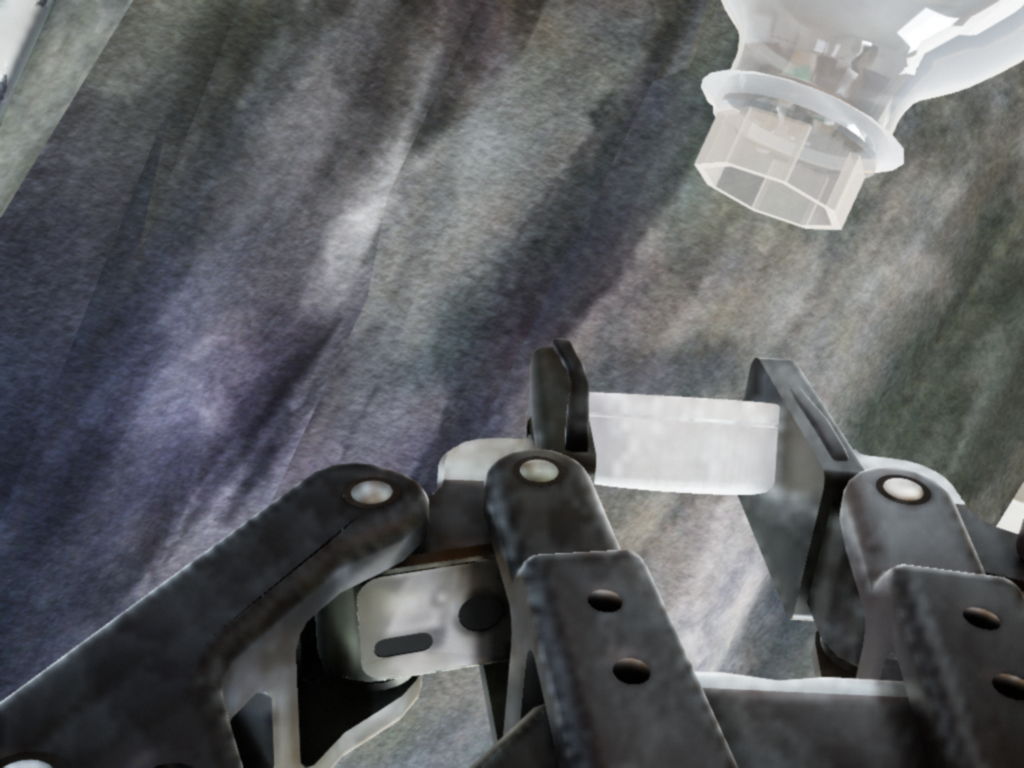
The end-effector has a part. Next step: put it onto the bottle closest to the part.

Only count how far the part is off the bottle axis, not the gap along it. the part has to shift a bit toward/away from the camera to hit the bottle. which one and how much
away, 7.5 mm
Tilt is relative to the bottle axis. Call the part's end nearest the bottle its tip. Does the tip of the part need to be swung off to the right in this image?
Yes.
